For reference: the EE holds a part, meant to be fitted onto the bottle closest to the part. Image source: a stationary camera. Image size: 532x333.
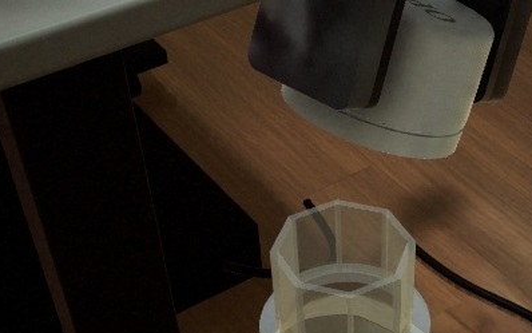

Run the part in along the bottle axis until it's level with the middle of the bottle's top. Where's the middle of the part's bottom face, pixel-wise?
(370, 212)
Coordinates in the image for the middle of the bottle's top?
(343, 246)
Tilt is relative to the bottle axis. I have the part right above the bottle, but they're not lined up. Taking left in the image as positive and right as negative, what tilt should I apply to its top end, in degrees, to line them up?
18°
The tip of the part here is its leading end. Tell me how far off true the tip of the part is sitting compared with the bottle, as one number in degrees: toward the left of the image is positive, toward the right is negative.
18°
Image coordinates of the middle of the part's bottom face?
(369, 118)
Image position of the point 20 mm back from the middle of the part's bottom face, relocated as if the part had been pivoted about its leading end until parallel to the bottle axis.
(369, 11)
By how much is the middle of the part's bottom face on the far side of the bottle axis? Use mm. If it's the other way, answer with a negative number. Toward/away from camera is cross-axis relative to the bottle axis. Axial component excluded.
9.0
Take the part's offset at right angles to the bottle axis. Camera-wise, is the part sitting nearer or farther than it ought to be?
farther
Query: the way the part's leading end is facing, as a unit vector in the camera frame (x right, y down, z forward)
[-0.33, 0.83, 0.46]
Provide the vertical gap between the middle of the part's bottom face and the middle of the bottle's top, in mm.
21.0 mm
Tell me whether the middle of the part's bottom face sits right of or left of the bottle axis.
right
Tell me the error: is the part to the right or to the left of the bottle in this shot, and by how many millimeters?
To the right, 4.8 millimeters
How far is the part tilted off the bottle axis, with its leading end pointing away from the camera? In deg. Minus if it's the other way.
-16
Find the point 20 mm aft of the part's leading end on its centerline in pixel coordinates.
(407, 4)
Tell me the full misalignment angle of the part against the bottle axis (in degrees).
24°
